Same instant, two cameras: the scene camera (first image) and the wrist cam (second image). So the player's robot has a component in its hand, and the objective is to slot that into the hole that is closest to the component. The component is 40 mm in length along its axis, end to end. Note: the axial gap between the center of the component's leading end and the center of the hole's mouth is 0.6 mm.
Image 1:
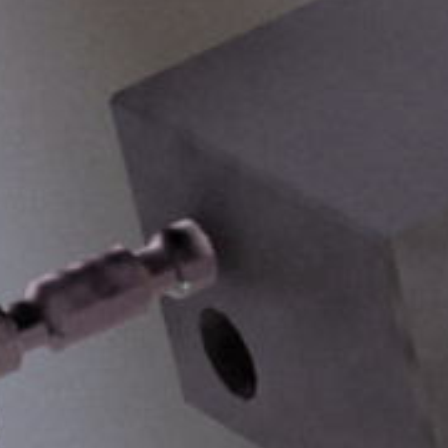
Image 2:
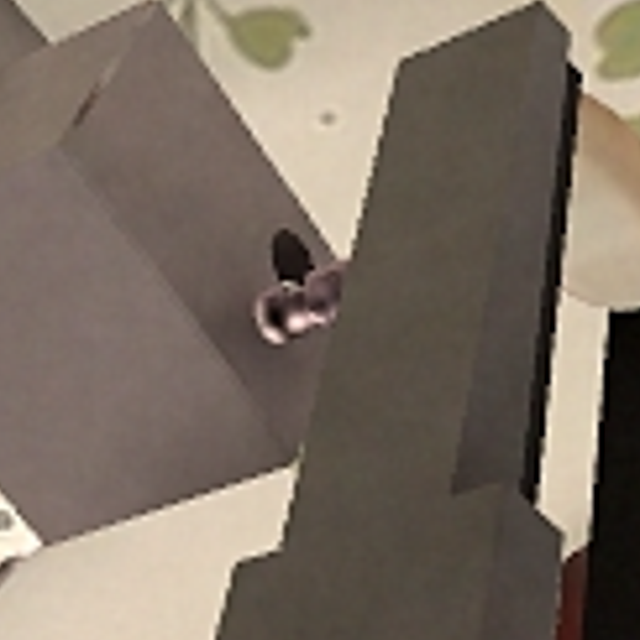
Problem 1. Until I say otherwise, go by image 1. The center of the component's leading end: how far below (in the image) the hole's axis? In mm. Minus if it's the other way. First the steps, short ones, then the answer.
Leading end at (197, 252), hole at (228, 353)
Gap along the axis ≈ 0.6 mm
Pushed straight in, it lands at (204, 249)
Its miss has a component of 104.5 px up in the image
Scale that way ≈ 14.18 px/mm
Offset = 104.5 / 14.18 = 7.4 mm
Answer: -7.4
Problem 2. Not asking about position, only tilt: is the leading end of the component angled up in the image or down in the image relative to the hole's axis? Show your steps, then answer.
Leading end at (197, 252)
10 mm back along its center line: (78, 303)
If it were straight, that would be at (77, 310)
The difference has a component of 5.8 px up in the image
At about 14.46 px/mm, that's 5.8 / 14.46 = 0.4 mm
Its rear end leans asin(0.4 / 10) = 2° that way, so its leading end points down in the image
Answer: down
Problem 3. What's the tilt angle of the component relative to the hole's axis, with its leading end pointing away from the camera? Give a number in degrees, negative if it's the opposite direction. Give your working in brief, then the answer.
Leading end at (197, 252)
10 mm back along its center line: (78, 303)
If it were straight, that would be at (77, 310)
The difference has a component of 3.6 px towards the camera
At about 5.24 px/mm, that's 3.6 / 5.24 = 0.7 mm
Its rear end leans asin(0.7 / 10) = 4° that way, so its leading end points away from the camera
Answer: +4
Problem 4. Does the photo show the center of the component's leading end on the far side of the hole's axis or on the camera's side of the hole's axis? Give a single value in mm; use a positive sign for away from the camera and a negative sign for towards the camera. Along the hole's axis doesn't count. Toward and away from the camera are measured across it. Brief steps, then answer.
Image 1: leading end at (197, 252), hole at (228, 353)
Image 2: leading end at (273, 317), hole at (294, 266)
Let g be the gap along the axis, d the offset away from image 1's camera, and s the offset downward in image 1
s ≈ -7.4 mm
In image 1 it looks -1.2 mm out along the axis: 0.92 g + 0.38 d = -1.2
In image 2 it looks 3.6 mm across the axis (down is positive): 0.56 d - 0.83 s = 3.6
Solving: g = 0.6 mm, d = -4.5 mm
Answer: -4.5
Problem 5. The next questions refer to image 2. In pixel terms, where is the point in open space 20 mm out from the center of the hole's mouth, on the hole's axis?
(480, 195)
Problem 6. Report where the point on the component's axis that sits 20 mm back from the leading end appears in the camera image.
(457, 248)
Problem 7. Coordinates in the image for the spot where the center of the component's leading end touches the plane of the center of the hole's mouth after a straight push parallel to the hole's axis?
(267, 319)
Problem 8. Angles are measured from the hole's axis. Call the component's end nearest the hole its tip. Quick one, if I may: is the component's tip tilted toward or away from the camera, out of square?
Away
